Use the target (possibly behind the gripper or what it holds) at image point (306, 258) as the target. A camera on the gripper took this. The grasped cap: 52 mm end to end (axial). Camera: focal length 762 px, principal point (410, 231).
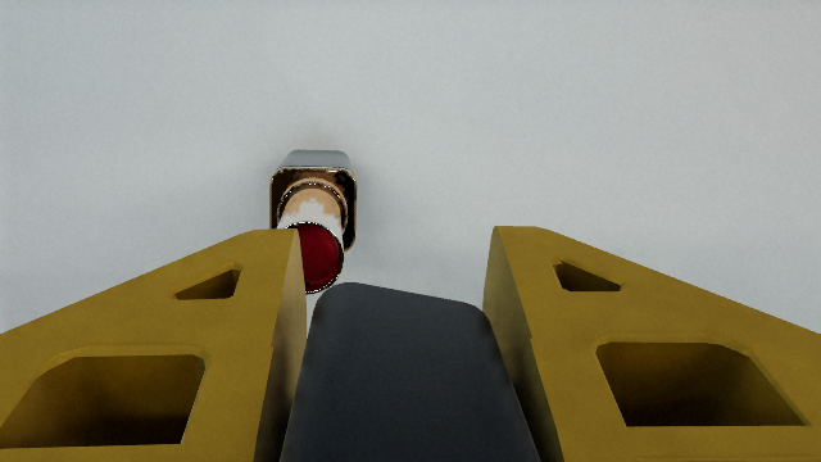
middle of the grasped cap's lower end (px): (392, 375)
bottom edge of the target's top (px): (306, 295)
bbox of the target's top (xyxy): [266, 220, 344, 295]
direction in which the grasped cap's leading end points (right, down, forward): [-0.04, -0.27, 0.96]
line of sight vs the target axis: 12 deg
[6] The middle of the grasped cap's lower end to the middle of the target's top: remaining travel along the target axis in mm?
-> Hard to tell when looking along the axis: probably 27 to 38 mm. A look from the side would help.
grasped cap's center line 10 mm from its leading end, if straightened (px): (404, 426)
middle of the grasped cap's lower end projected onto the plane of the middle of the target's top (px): (372, 284)
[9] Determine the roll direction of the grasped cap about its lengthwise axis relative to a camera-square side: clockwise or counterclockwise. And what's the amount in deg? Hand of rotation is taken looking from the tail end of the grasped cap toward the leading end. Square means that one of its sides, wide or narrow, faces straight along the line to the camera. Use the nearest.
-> 13 deg clockwise
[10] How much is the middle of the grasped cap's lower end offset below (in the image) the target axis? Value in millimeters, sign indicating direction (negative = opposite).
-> 3.4
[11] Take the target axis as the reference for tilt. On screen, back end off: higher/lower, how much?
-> Lower, 6°
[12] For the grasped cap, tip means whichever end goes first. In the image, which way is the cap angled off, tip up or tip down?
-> Tip up
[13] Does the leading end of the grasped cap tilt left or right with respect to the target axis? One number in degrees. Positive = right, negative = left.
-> 4
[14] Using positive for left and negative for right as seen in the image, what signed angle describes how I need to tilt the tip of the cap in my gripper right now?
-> 4°
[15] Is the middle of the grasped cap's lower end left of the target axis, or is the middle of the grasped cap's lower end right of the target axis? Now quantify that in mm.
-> 8.0 mm right
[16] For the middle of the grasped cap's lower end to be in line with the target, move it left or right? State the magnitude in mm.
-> 8.0 mm left
